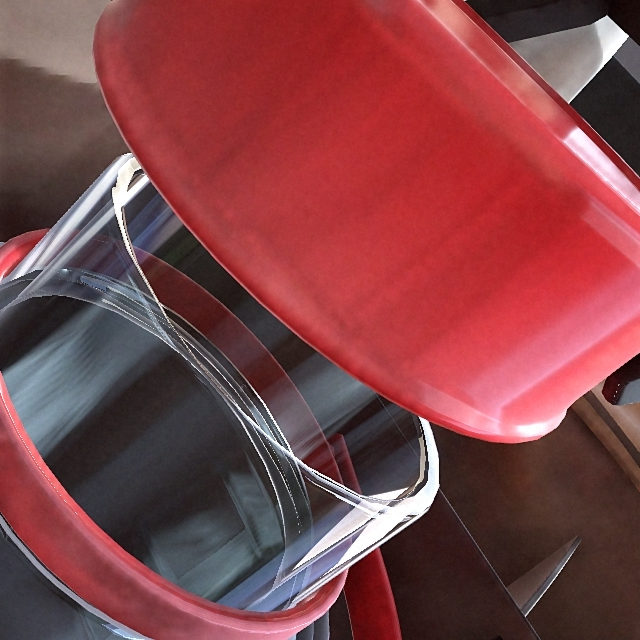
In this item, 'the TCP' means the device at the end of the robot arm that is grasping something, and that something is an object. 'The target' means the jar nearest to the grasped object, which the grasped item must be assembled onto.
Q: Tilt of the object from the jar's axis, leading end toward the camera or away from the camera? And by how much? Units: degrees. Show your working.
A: If it were straight, the object would be seen about 81° from end-on
It's seen about 72° from end-on
Its back end leans 81 - 72 = 9° toward the camera, so its leading end points away from the camera
So: 9° away
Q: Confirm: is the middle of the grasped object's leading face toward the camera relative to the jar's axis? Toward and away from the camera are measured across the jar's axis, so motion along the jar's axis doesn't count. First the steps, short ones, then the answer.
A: Leading end at [356, 203], jar at [295, 316]
Gap along the axis ≈ 28.2 mm
Pushed straight on, it lands at [255, 295]
Its miss has a component of 15.4 px toward the camera
Scale that way ≈ 1.6 px/mm
Offset = 15.4 / 1.6 = 9.6 mm
So: yes
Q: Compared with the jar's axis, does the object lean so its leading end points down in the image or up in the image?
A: down
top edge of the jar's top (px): [143, 146]
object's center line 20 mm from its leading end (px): [428, 125]
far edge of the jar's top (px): [334, 275]
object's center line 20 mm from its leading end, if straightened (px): [436, 131]
